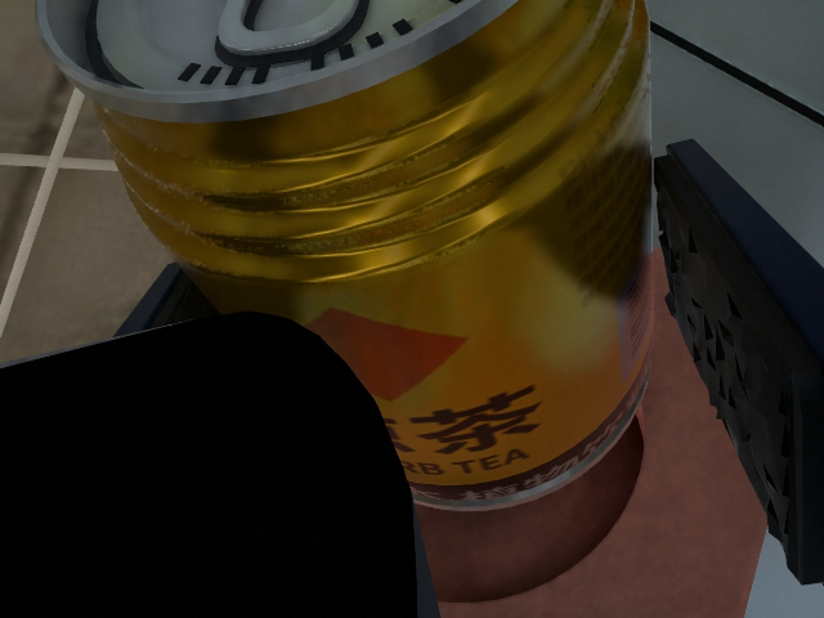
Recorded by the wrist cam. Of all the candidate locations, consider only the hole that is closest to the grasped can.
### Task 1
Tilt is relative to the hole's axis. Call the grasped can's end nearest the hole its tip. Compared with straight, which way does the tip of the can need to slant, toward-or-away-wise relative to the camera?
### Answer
Toward the camera
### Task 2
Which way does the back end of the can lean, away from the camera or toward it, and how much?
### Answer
Toward the camera, 2 degrees.
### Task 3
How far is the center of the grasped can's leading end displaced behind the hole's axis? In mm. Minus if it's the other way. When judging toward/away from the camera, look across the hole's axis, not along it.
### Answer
8.1
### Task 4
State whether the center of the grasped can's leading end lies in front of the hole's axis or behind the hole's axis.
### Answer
behind
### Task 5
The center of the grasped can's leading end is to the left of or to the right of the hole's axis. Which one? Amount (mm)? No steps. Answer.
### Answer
right, 7.4 mm
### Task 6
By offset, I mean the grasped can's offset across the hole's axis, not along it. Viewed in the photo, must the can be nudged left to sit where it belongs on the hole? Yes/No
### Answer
Yes
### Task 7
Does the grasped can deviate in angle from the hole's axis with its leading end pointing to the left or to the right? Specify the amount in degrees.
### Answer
right, 1 degree
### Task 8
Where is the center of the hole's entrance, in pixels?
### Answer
[467, 427]
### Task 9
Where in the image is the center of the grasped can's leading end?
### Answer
[476, 347]
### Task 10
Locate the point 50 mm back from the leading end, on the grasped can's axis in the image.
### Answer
[409, 171]
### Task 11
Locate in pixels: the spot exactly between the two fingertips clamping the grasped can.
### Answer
[437, 287]
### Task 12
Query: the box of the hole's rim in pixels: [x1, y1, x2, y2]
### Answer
[307, 290, 643, 602]
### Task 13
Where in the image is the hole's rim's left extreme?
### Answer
[310, 487]
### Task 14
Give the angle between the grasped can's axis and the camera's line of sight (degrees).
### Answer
32 degrees
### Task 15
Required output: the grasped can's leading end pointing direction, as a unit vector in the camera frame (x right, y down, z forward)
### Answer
[0.26, 0.54, 0.80]
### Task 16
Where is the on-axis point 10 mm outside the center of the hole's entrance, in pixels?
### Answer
[457, 403]
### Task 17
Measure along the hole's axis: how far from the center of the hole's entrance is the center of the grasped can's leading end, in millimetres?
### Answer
13.5 mm
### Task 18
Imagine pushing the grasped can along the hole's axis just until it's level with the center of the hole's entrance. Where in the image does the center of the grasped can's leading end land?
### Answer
[488, 381]
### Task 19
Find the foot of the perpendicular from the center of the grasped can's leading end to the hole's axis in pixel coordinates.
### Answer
[453, 394]
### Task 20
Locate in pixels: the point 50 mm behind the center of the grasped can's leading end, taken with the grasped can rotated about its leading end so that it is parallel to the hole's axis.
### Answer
[411, 162]
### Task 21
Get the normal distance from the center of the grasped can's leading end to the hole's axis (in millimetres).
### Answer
11.0 mm
